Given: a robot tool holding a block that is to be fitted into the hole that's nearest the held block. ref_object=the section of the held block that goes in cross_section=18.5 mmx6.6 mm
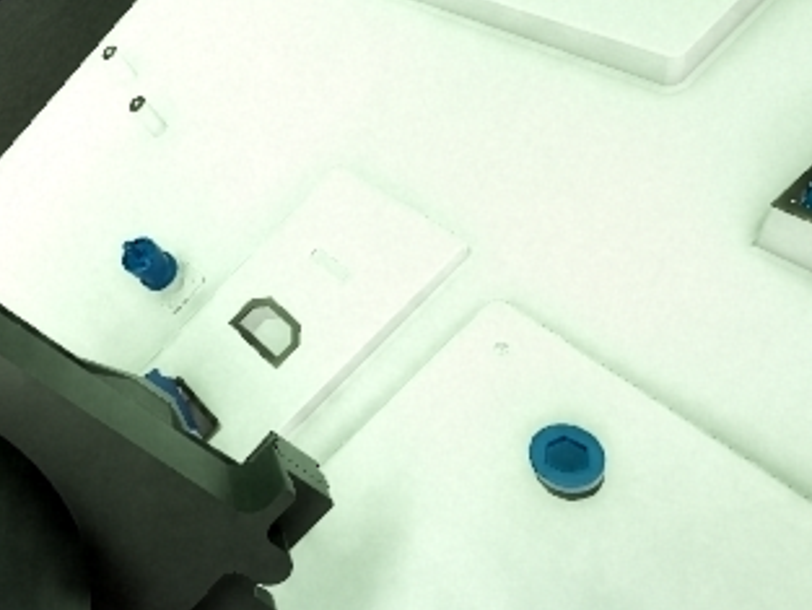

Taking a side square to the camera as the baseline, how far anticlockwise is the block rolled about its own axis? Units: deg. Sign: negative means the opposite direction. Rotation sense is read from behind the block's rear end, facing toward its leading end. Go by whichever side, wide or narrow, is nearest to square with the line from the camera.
32
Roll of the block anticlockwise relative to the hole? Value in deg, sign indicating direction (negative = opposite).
-16
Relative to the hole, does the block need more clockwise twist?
No.
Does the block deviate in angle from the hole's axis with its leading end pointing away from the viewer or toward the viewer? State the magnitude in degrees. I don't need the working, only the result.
4 degrees away
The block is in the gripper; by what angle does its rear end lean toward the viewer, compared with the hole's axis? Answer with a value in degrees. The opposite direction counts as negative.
4
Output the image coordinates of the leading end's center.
[177, 408]
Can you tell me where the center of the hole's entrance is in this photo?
[187, 413]
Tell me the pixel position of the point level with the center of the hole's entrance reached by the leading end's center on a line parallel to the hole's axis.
[187, 413]
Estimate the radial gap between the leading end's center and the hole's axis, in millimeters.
0.1
